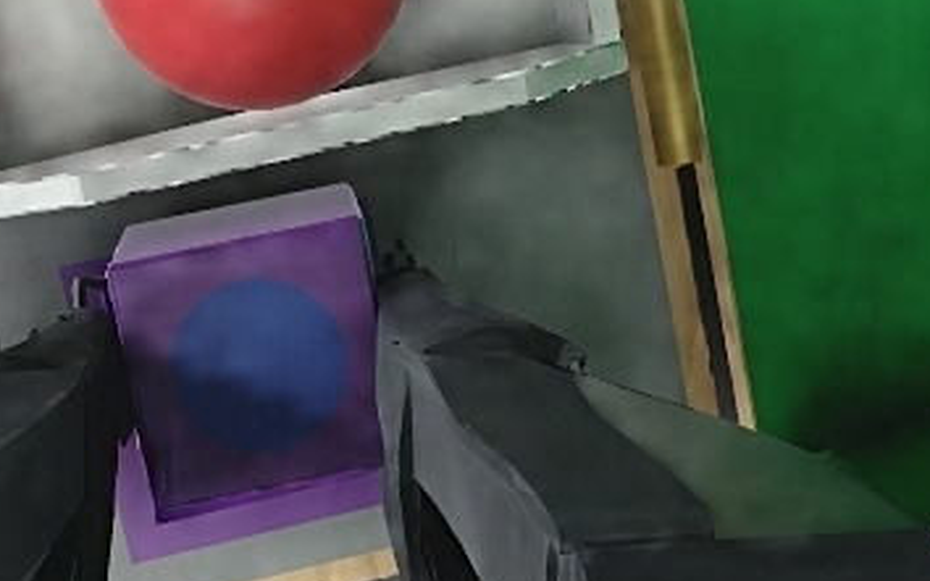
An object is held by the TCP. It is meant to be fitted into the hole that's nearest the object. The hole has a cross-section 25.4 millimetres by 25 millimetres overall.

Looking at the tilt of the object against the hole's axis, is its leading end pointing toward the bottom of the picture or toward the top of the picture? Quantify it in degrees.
Up, 2°
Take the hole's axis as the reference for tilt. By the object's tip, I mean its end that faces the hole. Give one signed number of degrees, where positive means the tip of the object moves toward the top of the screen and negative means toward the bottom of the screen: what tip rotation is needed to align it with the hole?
-2
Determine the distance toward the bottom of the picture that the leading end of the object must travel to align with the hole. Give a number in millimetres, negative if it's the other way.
8.9
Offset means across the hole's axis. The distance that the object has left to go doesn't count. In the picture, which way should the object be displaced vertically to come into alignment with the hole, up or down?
Down
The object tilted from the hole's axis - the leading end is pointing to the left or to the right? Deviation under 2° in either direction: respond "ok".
Right
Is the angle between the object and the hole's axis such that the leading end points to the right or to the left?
Right
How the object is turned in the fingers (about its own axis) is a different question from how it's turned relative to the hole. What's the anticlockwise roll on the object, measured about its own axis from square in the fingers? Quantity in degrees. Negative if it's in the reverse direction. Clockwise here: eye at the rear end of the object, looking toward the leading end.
10
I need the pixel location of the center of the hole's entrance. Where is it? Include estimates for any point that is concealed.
(247, 383)
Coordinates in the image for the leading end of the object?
(258, 315)
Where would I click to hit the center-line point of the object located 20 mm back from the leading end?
(259, 361)
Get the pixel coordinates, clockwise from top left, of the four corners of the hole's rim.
(99, 291), (344, 239), (390, 472), (152, 524)
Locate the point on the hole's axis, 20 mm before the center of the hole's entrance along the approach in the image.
(263, 425)
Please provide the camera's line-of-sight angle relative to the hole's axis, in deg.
12°
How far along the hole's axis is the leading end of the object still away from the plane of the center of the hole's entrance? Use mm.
Unclear from nearly end-on: roughly 9 to 29 mm. A side view would help.
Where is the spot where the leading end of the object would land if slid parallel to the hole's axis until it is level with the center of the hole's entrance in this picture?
(249, 297)
